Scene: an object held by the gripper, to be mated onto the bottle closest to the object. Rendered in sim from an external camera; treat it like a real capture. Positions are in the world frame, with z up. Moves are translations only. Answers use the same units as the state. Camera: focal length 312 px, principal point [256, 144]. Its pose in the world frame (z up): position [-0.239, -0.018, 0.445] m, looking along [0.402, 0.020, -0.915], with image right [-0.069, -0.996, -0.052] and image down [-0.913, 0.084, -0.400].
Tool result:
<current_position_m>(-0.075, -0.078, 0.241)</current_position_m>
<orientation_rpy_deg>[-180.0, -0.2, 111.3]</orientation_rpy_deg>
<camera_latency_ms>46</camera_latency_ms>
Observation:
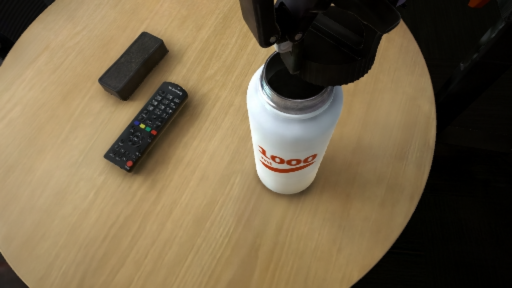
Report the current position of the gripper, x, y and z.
(-0.075, -0.078, 0.241)
